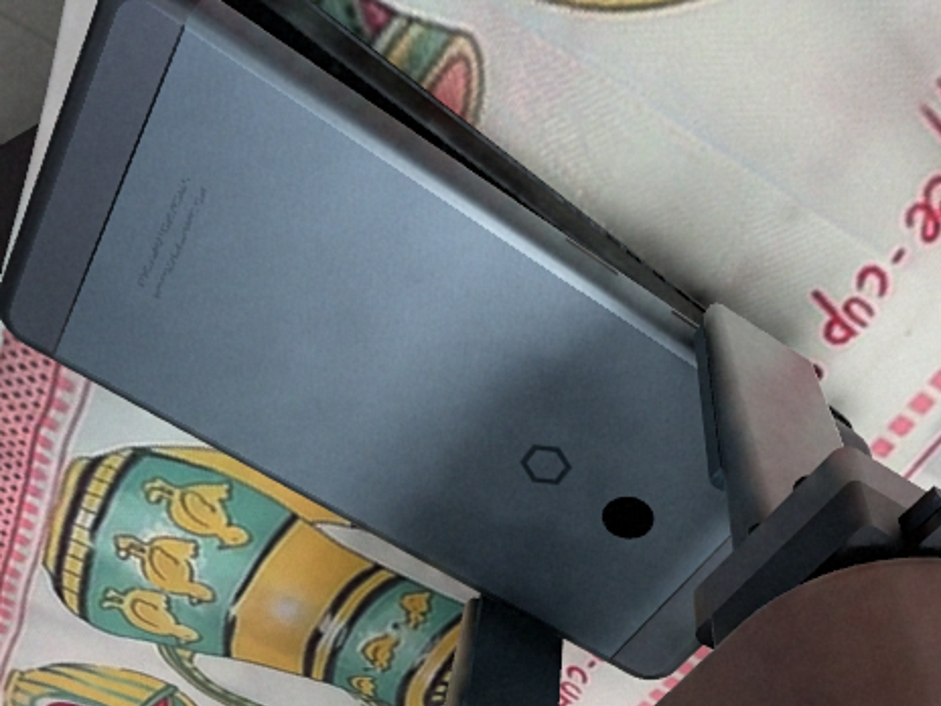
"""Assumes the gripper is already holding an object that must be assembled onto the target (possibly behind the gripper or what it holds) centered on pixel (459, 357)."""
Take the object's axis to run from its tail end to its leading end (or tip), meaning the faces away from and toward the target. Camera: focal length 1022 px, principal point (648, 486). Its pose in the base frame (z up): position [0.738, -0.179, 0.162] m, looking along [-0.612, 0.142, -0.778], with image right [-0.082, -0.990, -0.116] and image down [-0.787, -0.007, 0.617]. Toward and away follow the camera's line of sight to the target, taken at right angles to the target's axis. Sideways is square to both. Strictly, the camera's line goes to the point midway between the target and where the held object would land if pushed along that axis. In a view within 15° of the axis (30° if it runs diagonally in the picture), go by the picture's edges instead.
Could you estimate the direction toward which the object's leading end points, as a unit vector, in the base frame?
[-0.06, 0.06, -1.00]
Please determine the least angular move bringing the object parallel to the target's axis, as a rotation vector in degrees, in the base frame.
[-3, -3, 0]
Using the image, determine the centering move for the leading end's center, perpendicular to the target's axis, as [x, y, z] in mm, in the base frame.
[0.9, 0.2, 0.0]
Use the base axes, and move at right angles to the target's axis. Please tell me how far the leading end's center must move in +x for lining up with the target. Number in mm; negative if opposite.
0.9
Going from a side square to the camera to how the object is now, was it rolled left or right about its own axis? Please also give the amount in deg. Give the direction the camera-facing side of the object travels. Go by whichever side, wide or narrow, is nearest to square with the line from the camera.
right, 7.9°
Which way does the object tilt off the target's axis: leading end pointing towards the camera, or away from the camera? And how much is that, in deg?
away, 4.7°
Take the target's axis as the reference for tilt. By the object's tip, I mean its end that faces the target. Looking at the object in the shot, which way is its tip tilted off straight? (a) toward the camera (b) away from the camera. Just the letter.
b
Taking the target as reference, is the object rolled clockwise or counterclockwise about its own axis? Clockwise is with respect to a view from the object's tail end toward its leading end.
counterclockwise
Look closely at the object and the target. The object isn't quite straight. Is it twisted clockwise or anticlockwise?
anticlockwise
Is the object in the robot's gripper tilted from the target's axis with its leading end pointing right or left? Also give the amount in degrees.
left, 1.0°
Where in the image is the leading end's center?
(449, 385)
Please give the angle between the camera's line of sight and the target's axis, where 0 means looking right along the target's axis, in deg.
35.4°
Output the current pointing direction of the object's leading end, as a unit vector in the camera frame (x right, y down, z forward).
[0.06, -0.57, 0.82]
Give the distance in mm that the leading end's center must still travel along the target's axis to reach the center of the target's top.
8.7 mm
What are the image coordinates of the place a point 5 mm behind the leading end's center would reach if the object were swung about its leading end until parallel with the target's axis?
(441, 399)
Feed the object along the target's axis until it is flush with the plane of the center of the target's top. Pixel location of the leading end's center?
(461, 360)
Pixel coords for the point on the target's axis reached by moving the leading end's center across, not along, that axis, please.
(447, 381)
